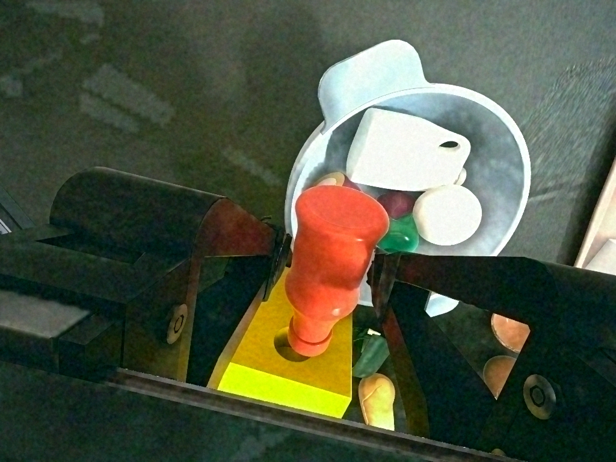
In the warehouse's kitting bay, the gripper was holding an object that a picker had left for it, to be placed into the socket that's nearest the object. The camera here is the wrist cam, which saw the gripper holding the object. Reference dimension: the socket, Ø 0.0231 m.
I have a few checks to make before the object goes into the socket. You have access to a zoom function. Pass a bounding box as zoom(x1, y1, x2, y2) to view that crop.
zoom(210, 190, 460, 440)
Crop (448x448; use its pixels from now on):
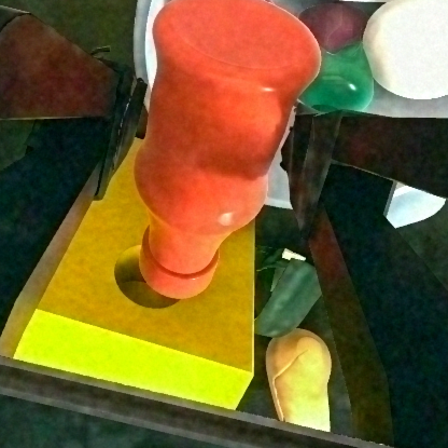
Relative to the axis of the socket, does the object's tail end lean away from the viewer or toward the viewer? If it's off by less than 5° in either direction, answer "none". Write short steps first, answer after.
Leading end at (175, 265)
50 mm back along its center line: (212, 128)
If it were straight, that would be at (230, 115)
The difference has a component of 15.9 px toward the viewer
At about 2.43 px/mm, that's 15.9 / 2.43 = 6.5 mm
Its tail end leans asin(6.5 / 50) = 7° that way, so its leading end points away from the viewer
=> Toward
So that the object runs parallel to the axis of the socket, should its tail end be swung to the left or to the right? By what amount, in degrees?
3° right
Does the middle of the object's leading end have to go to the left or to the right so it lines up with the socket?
Left
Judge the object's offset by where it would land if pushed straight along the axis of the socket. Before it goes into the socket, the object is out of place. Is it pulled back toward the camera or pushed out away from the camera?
Pulled back
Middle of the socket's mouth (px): (151, 274)
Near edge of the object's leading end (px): (165, 298)
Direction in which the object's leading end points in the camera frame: [-0.16, 0.80, 0.58]
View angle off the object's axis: 35°
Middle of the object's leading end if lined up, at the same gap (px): (166, 228)
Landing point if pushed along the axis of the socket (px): (158, 312)
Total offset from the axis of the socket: 12.8 mm
